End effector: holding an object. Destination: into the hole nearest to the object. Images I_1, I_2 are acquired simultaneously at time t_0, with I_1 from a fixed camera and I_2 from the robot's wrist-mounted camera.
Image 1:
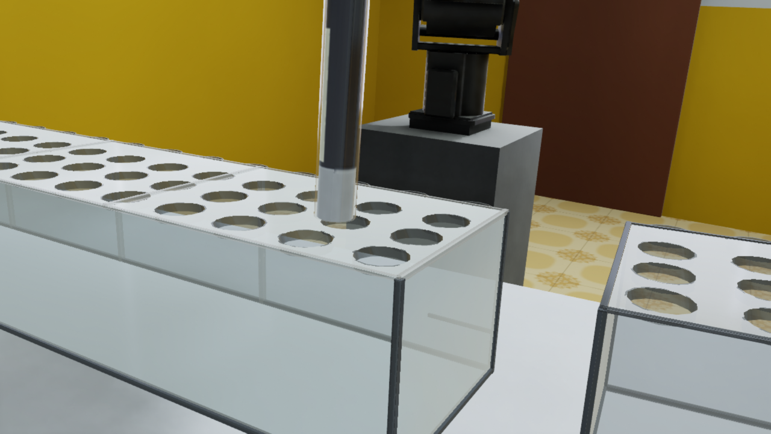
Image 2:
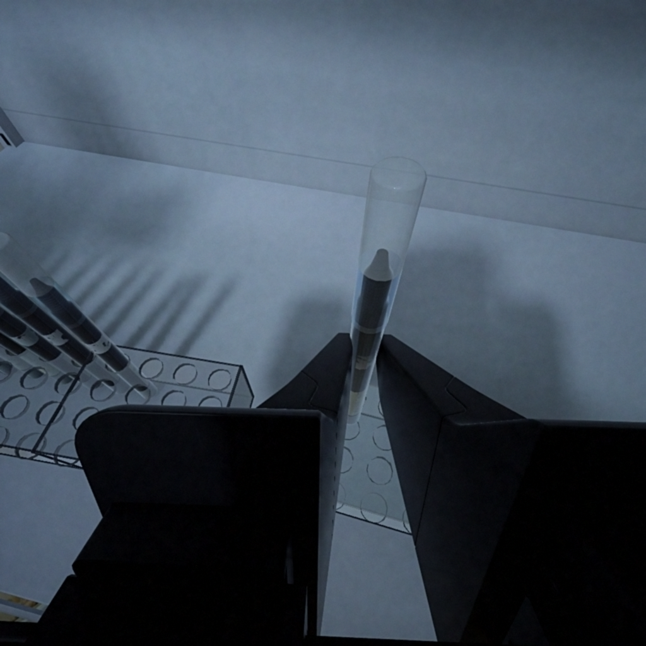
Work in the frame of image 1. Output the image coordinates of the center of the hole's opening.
(345, 222)
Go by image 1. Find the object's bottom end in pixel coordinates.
(334, 216)
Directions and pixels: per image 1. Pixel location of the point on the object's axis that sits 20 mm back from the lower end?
(339, 129)
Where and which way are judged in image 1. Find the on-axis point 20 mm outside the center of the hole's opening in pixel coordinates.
(349, 137)
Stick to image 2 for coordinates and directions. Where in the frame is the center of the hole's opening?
(347, 427)
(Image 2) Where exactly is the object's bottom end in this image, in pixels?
(350, 415)
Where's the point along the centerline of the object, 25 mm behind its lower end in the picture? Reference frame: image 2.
(353, 397)
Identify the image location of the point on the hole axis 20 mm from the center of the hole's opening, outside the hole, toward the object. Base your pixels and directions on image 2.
(351, 414)
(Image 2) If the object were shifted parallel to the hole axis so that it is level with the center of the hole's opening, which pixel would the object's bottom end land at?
(349, 417)
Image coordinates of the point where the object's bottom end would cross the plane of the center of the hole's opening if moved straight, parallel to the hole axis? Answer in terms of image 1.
(334, 227)
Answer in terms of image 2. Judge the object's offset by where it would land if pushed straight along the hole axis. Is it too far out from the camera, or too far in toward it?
Too far out from the camera, 4.9 mm.
